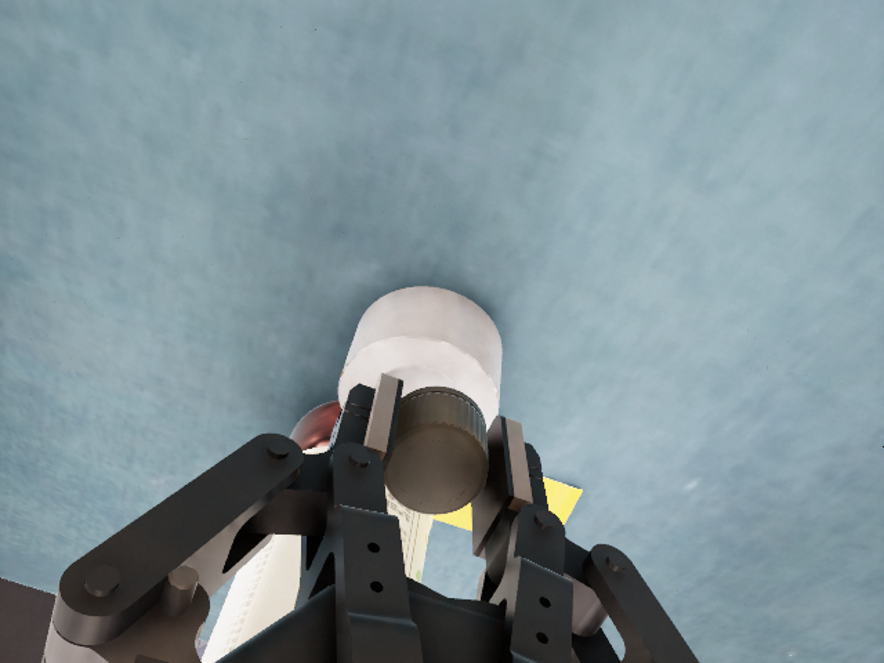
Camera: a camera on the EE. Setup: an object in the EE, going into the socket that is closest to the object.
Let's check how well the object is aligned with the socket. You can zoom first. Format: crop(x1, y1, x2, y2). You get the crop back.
crop(290, 230, 580, 520)
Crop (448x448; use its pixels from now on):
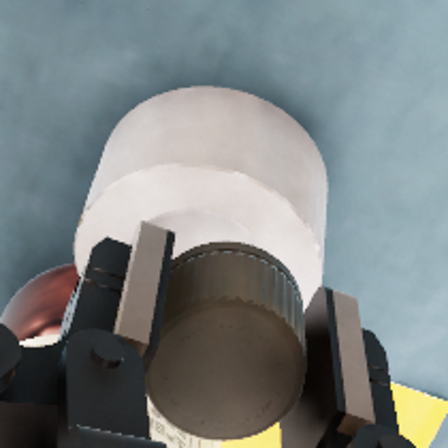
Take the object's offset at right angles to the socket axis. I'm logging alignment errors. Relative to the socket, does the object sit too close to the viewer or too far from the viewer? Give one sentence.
It sits too close to the viewer.
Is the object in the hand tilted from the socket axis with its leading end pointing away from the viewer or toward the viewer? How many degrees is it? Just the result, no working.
11° away
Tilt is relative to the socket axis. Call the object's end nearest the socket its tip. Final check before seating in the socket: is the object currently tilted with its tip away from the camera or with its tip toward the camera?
It is tilted with its tip 11° away from the camera.
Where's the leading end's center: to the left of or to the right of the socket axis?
Right
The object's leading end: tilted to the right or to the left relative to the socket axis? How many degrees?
4° left
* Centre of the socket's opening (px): [196, 267]
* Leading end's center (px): [225, 312]
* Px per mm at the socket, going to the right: 4.5
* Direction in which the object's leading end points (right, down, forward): [0.01, -0.42, 0.91]
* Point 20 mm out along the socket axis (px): [184, 331]
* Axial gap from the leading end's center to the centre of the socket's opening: 31.1 mm
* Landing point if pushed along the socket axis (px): [241, 210]
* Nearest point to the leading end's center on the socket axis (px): [176, 370]
